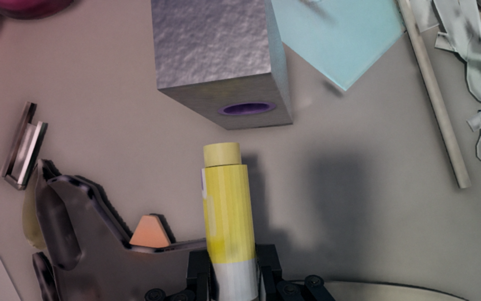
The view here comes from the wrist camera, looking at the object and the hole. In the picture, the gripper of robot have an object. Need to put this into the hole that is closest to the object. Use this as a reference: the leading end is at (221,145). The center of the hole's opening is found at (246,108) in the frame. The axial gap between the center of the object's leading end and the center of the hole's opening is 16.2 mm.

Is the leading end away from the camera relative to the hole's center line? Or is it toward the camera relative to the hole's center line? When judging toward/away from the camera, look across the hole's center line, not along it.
toward
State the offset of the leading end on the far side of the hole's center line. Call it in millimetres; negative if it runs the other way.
-4
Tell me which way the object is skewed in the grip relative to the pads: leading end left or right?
left
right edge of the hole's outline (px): (270,106)
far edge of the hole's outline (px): (246,113)
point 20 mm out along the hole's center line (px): (250,152)
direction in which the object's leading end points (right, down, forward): [-0.10, -0.99, 0.10]
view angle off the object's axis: 83 degrees
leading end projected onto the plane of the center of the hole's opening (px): (218,109)
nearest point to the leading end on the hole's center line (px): (249,143)
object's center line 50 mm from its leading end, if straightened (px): (231,260)
